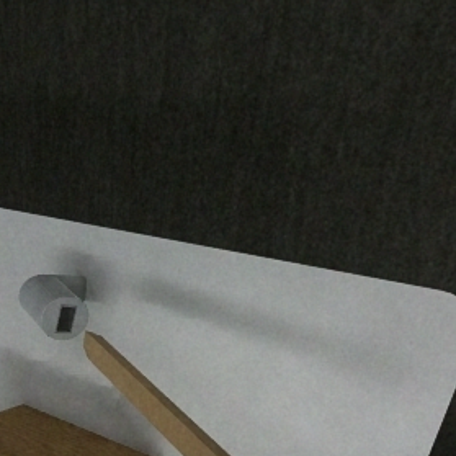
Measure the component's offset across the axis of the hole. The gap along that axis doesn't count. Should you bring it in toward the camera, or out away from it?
Out away from it
